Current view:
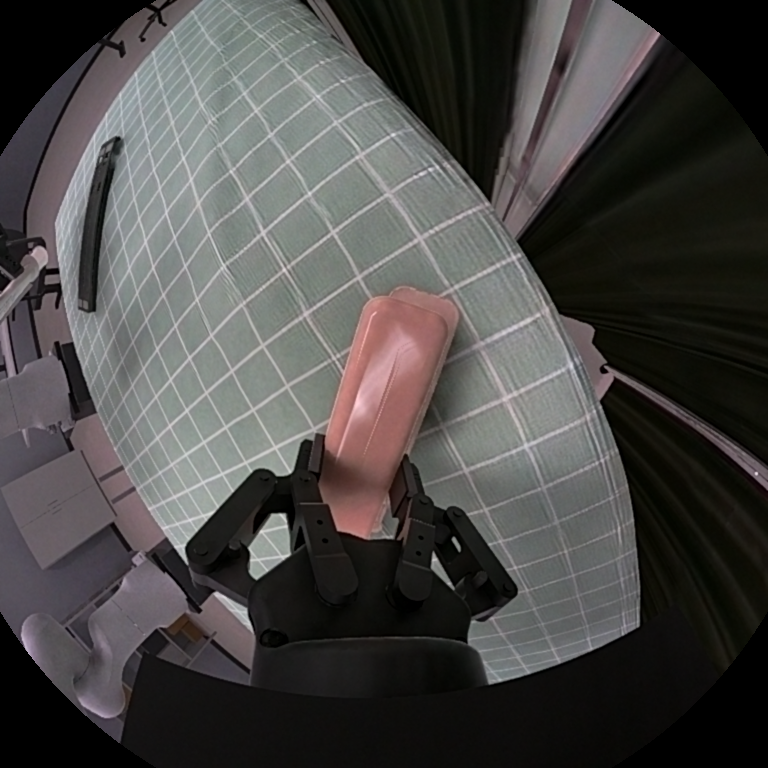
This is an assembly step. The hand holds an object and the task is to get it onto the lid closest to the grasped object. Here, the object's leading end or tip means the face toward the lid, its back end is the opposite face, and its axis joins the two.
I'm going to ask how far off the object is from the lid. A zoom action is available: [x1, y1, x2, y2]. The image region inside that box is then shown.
[190, 180, 620, 610]
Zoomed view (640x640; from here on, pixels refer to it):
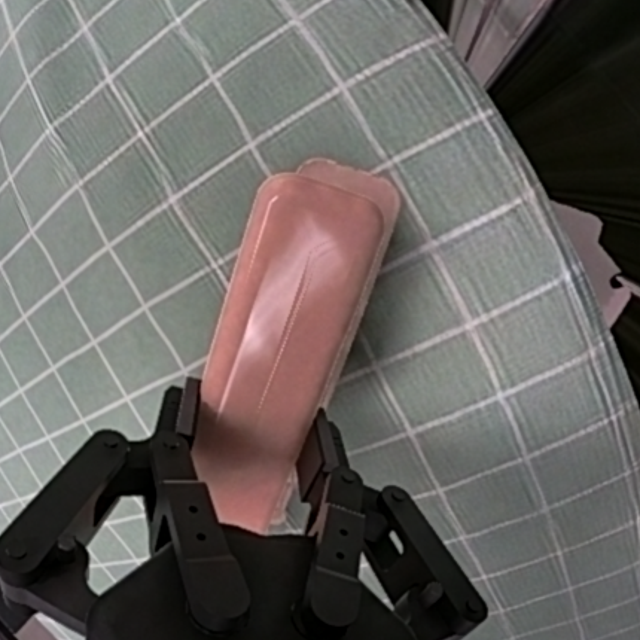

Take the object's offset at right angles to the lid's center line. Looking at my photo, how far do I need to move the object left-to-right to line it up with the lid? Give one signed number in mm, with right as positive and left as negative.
+8 mm

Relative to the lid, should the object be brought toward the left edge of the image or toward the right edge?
It should be brought toward the right edge.

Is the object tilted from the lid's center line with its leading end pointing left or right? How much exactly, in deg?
Left, 22°

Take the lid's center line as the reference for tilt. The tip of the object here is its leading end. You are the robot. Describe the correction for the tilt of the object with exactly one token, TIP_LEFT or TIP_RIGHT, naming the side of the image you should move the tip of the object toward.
TIP_RIGHT

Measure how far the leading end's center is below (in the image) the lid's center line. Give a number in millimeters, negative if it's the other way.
4

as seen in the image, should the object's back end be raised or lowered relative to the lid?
it should be raised.

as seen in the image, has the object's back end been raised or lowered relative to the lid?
it's been lowered.

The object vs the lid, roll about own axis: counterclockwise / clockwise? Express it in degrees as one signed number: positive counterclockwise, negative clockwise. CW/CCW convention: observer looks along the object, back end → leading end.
-1
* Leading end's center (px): (248, 410)
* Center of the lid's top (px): (289, 372)
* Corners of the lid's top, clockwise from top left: (301, 150), (412, 186), (280, 527), (204, 493)
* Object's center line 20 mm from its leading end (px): (250, 438)
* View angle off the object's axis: 32°
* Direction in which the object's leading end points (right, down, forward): [-0.12, -0.31, 0.94]
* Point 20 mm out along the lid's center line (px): (277, 390)
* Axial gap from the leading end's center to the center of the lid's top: 35 mm
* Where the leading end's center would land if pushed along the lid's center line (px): (273, 377)
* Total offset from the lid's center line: 9 mm
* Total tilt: 23°
